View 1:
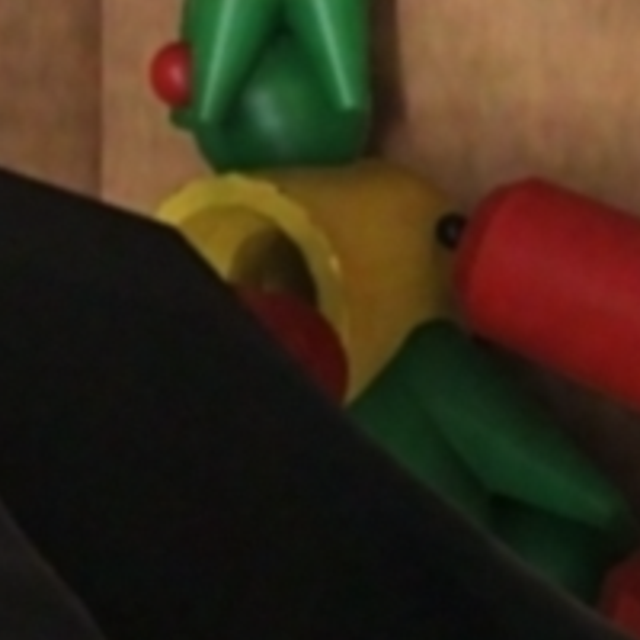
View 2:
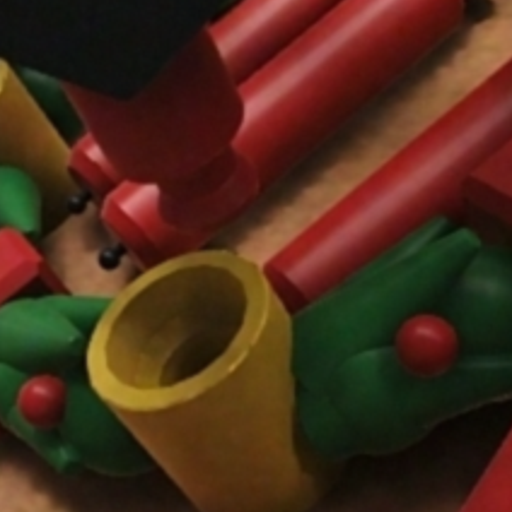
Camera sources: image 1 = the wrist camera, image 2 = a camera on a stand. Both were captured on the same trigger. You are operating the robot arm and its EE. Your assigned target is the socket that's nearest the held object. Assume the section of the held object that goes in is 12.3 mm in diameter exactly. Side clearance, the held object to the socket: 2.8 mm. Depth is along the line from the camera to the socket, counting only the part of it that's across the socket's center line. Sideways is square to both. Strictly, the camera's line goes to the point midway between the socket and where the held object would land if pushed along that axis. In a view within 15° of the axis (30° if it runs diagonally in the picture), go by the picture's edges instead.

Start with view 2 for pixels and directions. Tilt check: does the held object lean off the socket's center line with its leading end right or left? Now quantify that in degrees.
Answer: left, 3°

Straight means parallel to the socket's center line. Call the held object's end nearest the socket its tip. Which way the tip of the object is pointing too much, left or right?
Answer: It points too much to the left.

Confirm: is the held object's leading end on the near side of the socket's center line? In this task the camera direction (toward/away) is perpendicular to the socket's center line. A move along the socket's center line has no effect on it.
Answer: no

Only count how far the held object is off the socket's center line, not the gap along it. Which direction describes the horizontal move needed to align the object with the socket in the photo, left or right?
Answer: Left

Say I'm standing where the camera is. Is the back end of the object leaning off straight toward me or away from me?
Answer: Away

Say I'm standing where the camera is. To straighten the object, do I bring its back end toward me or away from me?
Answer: Toward
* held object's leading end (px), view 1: (289, 365)
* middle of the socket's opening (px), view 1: (232, 305)
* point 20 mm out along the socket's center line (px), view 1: (93, 337)
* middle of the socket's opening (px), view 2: (174, 325)
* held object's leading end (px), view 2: (214, 202)
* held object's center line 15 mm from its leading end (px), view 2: (157, 98)
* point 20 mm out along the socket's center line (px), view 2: (87, 208)
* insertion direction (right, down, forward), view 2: [0.41, 0.63, 0.66]
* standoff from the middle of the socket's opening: 9.2 mm
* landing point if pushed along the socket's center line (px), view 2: (247, 255)
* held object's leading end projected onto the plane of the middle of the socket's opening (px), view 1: (346, 348)

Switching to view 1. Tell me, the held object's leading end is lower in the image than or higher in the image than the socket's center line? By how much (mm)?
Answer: lower, 6.0 mm

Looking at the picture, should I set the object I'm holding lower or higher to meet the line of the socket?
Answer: higher

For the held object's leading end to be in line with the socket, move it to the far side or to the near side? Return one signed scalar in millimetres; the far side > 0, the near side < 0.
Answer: 10.6

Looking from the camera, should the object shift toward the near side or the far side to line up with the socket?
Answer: Far side
